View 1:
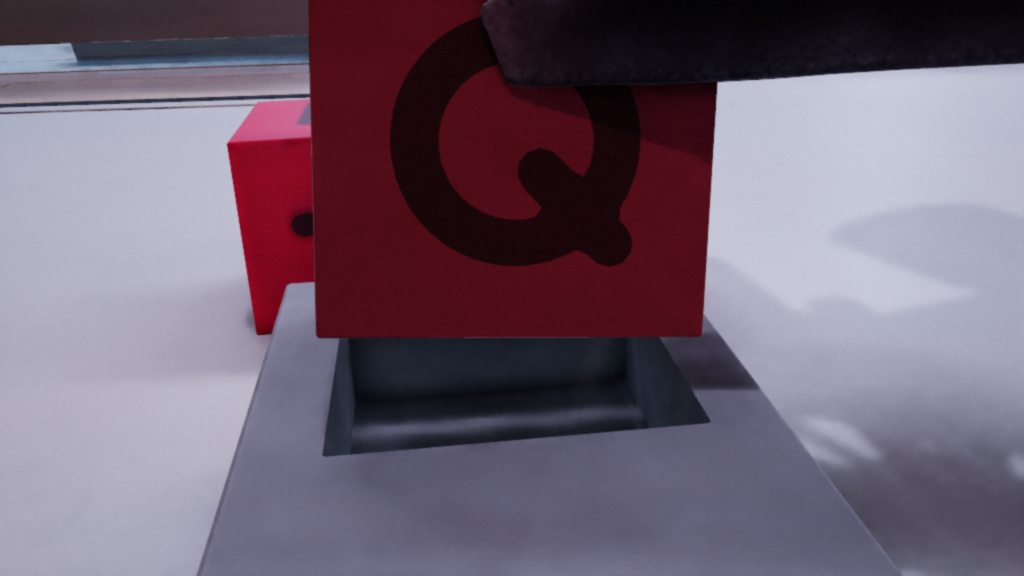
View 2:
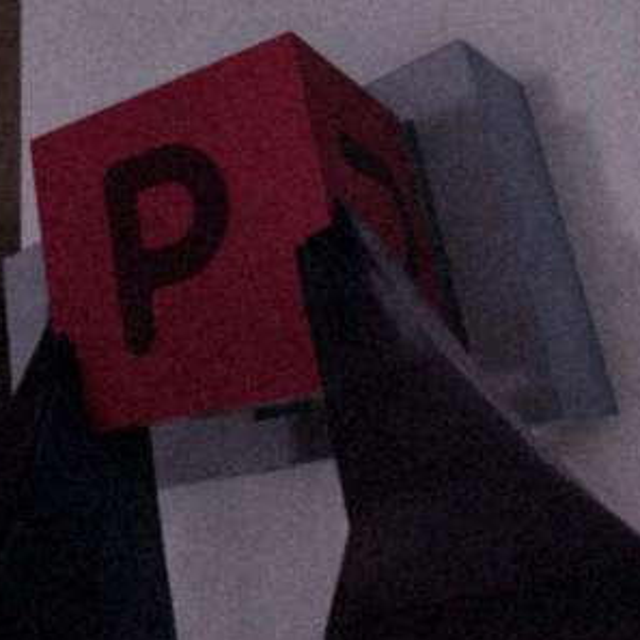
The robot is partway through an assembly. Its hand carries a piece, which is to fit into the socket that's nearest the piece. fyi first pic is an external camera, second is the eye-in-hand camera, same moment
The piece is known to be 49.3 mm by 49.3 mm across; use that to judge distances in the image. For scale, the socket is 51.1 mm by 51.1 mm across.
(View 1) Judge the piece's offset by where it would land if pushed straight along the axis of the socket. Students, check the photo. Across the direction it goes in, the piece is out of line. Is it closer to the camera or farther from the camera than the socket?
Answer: Farther

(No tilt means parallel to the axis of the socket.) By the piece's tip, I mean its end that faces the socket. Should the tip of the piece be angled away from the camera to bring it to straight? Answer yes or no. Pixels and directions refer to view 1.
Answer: yes

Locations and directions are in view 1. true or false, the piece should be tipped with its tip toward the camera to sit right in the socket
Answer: false

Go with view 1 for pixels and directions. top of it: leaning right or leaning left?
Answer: right
